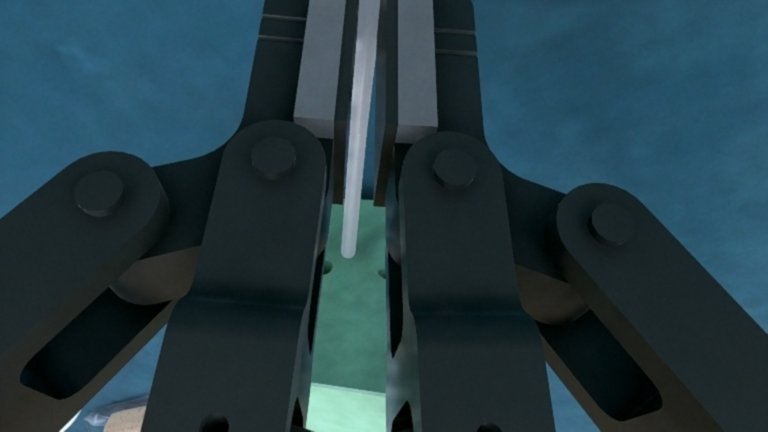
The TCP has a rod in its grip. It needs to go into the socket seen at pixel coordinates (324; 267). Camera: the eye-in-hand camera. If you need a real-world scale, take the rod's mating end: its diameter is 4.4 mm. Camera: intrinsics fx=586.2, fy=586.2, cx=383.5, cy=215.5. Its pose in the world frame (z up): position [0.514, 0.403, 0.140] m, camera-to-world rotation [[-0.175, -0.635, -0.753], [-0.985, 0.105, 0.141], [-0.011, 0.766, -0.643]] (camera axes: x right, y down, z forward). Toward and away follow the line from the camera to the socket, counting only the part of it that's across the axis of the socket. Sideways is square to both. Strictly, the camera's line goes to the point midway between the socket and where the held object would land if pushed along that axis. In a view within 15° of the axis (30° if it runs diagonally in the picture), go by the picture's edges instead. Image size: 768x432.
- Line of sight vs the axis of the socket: 38 degrees
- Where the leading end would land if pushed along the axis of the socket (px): (350, 259)
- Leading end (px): (348, 252)

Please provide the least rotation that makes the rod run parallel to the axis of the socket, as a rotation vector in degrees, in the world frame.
[0, 8, 15]

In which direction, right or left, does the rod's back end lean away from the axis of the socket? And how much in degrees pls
Right, 11 degrees
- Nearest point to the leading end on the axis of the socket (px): (321, 260)
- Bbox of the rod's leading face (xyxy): [340, 246, 355, 259]

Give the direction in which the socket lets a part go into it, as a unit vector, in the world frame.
[-1.00, 0.00, 0.00]

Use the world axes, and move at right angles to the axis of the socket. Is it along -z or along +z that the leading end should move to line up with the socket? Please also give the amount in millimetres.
+z, 2.1 mm

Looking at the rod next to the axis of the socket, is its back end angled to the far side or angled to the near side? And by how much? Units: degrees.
Near side, 13 degrees

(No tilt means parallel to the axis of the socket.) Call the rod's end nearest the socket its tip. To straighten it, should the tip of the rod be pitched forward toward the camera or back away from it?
The tip should be pitched forward toward the camera.
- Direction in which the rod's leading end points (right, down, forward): [-0.09, 0.53, 0.84]

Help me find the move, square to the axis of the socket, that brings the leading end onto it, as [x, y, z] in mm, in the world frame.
[0.0, 8.3, 2.1]
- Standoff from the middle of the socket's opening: 3.7 mm
